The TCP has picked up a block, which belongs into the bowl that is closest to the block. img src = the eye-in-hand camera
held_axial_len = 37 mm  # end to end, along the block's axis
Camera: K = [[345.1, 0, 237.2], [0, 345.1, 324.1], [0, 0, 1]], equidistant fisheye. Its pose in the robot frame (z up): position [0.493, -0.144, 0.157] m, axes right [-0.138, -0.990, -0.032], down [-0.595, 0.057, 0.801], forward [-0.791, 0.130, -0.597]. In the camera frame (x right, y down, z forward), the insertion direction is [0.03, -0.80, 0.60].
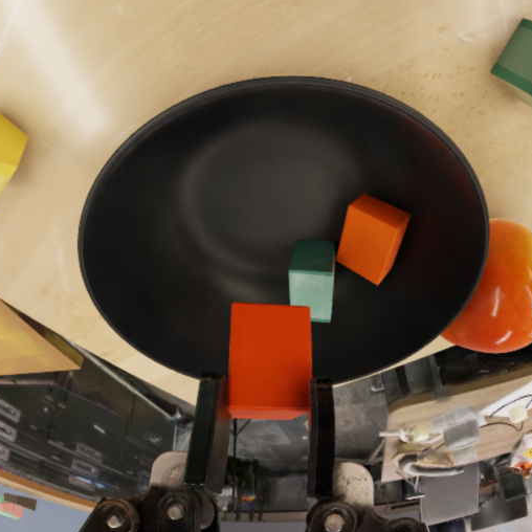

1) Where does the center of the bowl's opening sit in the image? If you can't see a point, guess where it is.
[289, 298]

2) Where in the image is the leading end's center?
[266, 321]

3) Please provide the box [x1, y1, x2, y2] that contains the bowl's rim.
[83, 86, 483, 389]

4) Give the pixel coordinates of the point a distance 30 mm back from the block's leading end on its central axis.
[264, 397]

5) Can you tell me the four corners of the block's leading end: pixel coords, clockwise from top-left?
[231, 300], [310, 305], [292, 337], [230, 334]

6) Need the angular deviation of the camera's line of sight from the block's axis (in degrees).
69°

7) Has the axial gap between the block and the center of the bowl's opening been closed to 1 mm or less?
No

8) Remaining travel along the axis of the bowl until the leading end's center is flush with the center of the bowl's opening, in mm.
9.3 mm

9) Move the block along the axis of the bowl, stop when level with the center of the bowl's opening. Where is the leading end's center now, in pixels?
[265, 303]

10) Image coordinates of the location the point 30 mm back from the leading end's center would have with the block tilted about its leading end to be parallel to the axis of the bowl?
[267, 390]

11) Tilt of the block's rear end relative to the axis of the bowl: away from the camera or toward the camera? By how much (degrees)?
Away, 16°

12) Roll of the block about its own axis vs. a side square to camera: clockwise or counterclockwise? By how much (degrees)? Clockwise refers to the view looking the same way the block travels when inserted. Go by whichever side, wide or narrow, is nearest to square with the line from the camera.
Clockwise, 6°

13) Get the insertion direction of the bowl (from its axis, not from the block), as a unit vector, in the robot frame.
[0.00, 0.00, -1.00]

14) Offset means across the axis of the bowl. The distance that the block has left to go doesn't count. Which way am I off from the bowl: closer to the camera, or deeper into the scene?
Deeper into the scene.

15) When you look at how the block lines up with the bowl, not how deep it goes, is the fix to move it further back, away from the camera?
No

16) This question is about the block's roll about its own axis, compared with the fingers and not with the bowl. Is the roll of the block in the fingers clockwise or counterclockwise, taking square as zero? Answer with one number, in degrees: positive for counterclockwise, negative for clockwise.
-12

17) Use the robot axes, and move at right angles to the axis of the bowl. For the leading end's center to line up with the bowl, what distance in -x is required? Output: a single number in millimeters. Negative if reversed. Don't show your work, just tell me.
-2.2

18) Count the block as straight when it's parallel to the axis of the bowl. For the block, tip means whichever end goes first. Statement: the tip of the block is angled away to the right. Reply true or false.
true

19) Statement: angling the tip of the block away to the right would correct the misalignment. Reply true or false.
false

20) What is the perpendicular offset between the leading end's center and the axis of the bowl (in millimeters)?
9.9 mm
